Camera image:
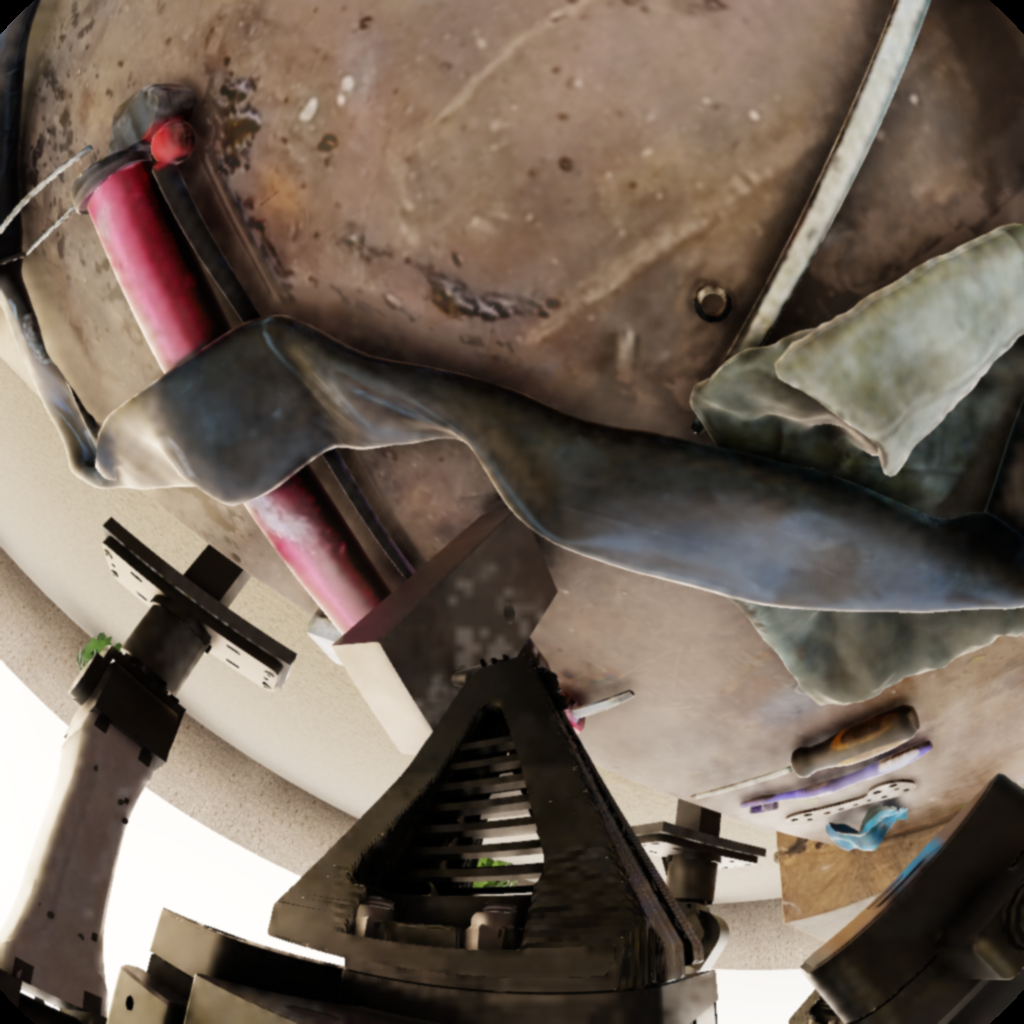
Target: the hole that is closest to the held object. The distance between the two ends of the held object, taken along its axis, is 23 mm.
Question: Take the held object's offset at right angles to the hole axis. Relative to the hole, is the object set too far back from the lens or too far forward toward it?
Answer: Too far forward toward the lens, 3 mm.
